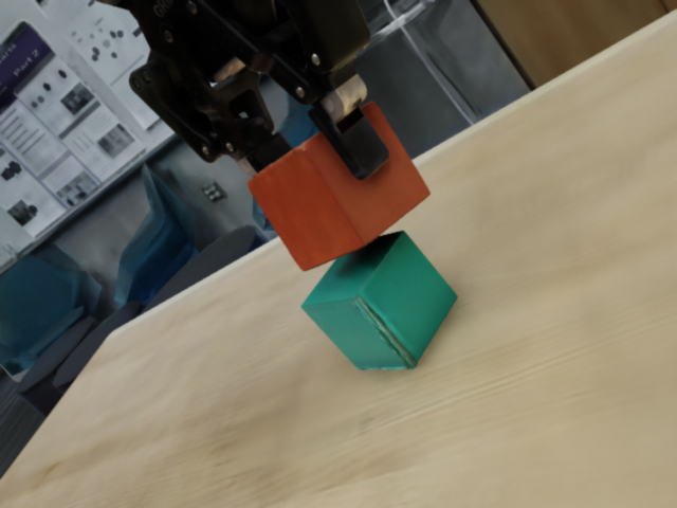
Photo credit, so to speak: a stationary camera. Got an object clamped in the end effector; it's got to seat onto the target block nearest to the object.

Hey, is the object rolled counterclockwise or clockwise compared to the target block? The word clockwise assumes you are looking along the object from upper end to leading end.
Counterclockwise
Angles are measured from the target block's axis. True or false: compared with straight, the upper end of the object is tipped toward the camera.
False
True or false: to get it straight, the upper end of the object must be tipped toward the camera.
True
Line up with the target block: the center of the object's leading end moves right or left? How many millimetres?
Left, 16 mm
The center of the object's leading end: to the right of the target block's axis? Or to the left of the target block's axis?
Right
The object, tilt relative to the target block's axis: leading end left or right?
Left
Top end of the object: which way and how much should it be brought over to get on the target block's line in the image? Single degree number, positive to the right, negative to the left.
-9°
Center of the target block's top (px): (351, 268)
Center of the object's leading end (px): (366, 234)
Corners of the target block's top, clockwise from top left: (347, 242), (406, 228), (355, 298), (298, 307)
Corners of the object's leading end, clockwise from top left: (302, 273), (367, 223), (432, 193), (365, 247)
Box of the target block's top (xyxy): [298, 228, 406, 307]
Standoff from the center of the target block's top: 8 mm
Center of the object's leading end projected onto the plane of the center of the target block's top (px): (377, 246)
